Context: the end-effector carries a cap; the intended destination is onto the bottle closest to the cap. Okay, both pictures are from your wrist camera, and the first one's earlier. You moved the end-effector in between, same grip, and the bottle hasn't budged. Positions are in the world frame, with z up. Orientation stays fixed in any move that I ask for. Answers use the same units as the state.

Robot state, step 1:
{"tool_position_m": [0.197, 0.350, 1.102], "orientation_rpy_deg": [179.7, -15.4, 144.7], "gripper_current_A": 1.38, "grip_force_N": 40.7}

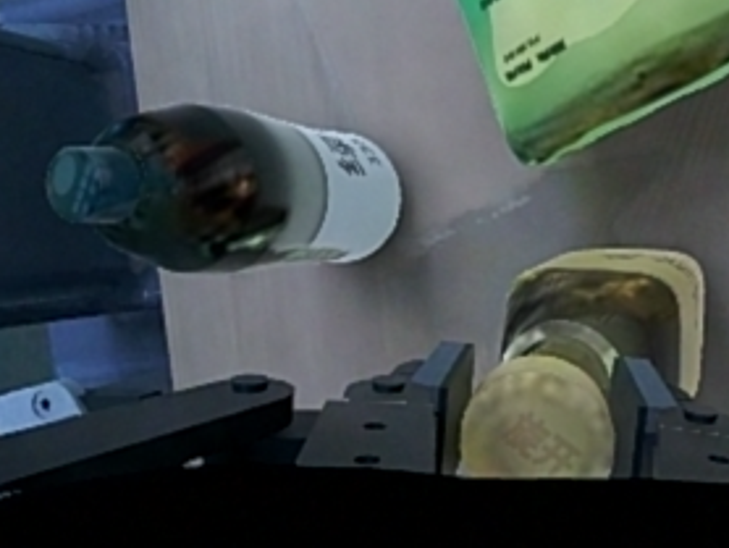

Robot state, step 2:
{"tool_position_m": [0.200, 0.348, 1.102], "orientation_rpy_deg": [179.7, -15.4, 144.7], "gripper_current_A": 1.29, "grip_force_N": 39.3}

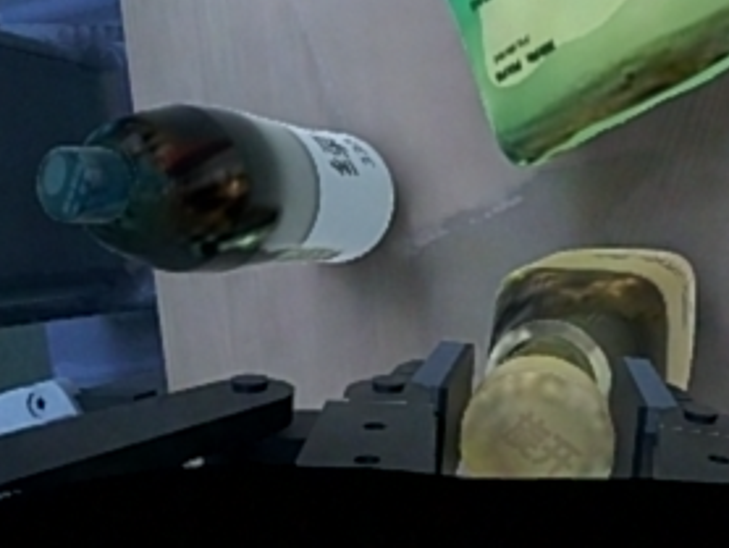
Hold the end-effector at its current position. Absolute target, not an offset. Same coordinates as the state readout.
[0.200, 0.348, 1.102]
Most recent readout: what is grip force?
39.3 N
